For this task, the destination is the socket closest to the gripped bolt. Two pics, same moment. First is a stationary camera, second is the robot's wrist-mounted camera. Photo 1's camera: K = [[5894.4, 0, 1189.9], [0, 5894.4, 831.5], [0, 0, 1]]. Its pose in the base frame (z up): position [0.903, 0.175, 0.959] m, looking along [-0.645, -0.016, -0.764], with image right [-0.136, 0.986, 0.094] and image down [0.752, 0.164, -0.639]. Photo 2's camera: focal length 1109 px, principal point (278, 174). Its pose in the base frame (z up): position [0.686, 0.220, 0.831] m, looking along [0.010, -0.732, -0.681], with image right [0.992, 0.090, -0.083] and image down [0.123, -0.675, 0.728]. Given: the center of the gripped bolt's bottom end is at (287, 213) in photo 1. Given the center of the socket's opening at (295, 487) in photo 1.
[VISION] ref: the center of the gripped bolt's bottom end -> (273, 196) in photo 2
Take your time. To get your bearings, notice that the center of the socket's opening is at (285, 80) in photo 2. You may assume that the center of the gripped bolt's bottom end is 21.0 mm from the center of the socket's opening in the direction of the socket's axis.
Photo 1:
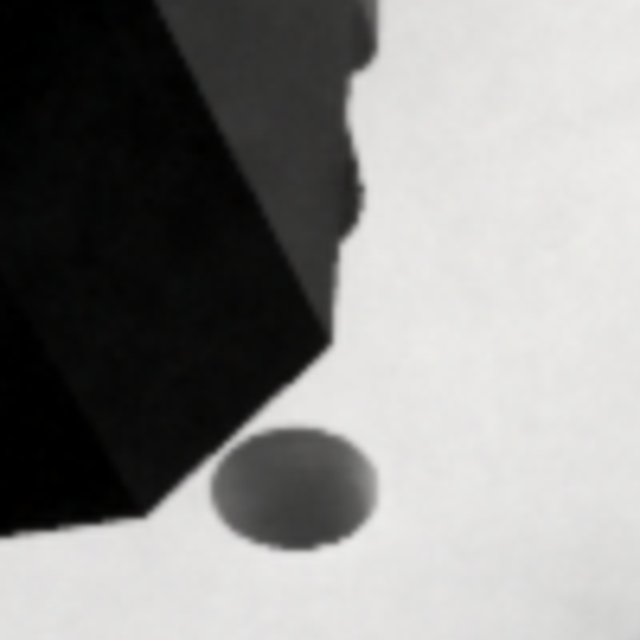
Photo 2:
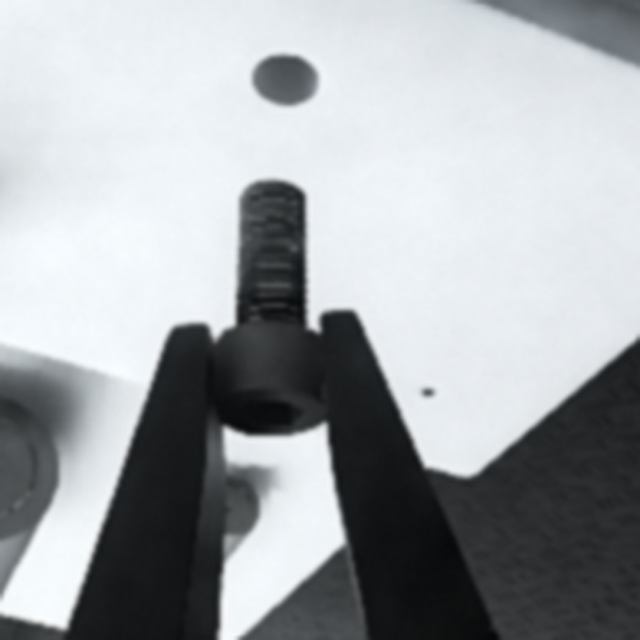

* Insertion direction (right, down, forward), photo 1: [-0.09, 0.64, 0.76]
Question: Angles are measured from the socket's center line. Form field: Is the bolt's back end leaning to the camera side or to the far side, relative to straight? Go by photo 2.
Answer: The back end leans 7° to the far side.
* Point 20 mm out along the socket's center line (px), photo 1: (287, 225)
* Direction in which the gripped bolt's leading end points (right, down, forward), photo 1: [0.03, 0.59, 0.81]
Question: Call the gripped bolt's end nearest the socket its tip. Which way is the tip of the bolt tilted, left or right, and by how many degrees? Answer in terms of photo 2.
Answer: Left, 5 degrees
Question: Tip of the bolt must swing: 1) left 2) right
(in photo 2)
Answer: 2
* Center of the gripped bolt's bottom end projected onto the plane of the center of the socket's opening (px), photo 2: (286, 80)
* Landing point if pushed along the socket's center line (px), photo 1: (296, 488)
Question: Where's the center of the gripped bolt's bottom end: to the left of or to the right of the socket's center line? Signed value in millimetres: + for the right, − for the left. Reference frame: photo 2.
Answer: 0
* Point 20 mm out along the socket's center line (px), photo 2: (273, 190)
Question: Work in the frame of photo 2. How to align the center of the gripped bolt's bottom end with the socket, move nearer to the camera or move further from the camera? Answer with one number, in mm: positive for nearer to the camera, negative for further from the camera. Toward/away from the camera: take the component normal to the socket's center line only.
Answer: 0
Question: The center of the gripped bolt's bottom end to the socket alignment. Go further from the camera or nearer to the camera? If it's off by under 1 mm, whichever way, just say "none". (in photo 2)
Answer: none
